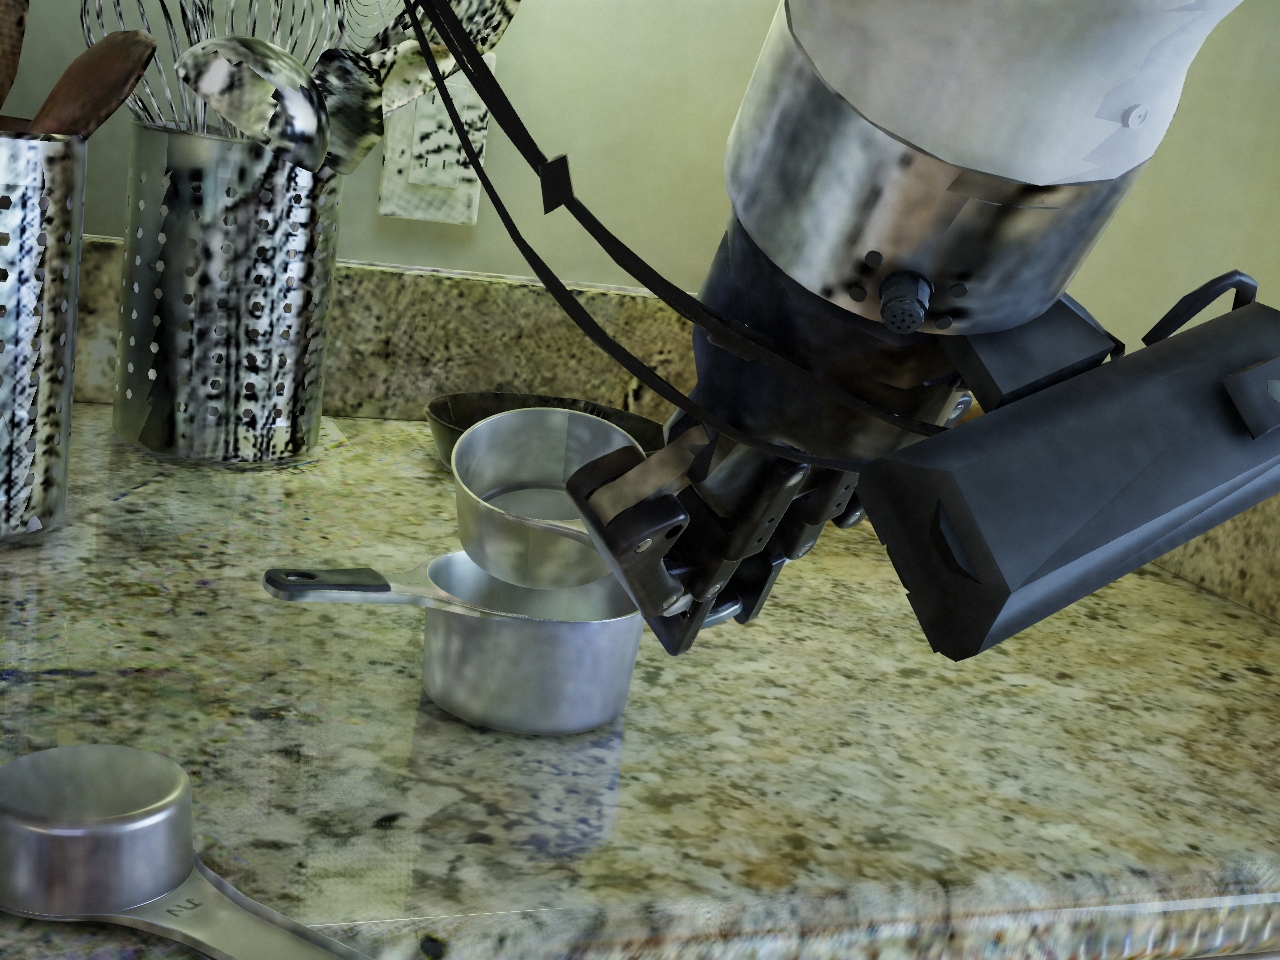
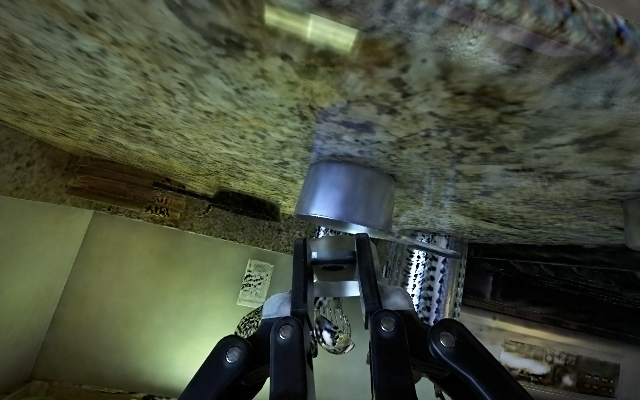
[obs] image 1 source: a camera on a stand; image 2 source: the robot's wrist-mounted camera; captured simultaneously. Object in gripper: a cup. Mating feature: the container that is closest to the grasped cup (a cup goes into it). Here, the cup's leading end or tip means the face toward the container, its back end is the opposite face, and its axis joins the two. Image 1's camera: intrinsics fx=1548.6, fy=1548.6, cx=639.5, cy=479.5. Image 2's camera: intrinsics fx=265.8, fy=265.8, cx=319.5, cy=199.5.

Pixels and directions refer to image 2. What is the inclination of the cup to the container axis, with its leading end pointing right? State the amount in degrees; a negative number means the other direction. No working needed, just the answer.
-14

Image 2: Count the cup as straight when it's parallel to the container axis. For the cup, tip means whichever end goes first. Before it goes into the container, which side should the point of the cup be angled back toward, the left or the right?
It should be angled back toward the right.

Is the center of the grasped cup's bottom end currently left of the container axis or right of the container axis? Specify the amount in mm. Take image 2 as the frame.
Right, 1 mm

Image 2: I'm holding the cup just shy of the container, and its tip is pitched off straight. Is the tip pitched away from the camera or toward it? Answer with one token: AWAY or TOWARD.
AWAY
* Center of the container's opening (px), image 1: (539, 581)
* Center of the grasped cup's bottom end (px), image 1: (545, 537)
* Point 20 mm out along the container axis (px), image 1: (545, 531)
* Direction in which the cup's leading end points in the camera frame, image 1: [-0.09, 0.81, 0.58]
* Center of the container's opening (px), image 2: (340, 226)
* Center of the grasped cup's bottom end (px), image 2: (336, 247)
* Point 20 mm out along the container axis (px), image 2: (335, 249)
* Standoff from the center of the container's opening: 18 mm
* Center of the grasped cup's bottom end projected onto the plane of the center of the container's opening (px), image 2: (341, 226)
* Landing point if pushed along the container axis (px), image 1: (538, 582)
